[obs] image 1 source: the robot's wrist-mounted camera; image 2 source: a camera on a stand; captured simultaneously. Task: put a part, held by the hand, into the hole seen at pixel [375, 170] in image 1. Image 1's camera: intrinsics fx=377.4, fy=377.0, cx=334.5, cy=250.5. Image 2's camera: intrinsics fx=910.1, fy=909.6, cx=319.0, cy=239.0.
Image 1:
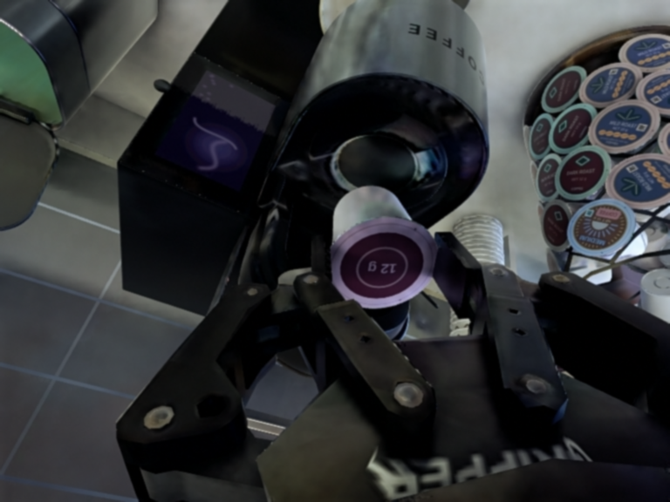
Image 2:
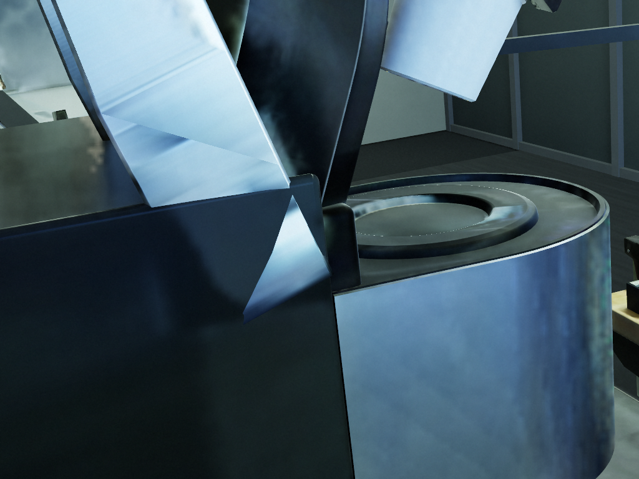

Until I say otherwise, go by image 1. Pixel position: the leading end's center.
(367, 216)
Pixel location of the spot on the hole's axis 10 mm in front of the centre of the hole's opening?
(373, 182)
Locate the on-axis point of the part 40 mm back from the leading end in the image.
(380, 261)
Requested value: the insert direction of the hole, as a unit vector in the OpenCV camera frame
[0.18, -0.83, 0.53]
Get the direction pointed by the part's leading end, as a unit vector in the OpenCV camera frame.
[-0.08, -0.58, 0.81]
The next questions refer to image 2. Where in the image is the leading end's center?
(425, 85)
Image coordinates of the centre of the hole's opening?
(416, 212)
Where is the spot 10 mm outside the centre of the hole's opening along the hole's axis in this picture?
(414, 185)
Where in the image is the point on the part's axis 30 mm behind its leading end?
(456, 2)
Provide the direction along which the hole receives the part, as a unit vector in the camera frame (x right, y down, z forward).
[0.11, 0.95, 0.29]
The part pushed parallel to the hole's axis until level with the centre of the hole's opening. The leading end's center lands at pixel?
(434, 205)
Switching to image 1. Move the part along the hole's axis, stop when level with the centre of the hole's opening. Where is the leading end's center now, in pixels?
(377, 158)
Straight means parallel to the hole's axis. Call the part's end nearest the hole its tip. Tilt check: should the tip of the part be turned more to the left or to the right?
right
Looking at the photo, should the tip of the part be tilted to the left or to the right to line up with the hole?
To the right.
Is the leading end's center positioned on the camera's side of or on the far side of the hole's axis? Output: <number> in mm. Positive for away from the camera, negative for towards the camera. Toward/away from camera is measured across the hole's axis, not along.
-10
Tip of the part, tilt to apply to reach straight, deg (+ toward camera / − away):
23°
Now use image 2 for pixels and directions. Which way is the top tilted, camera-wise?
Away from the camera.
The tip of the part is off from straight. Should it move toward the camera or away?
away
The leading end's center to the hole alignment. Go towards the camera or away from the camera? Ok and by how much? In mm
towards, 7 mm
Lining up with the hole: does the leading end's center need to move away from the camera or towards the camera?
towards
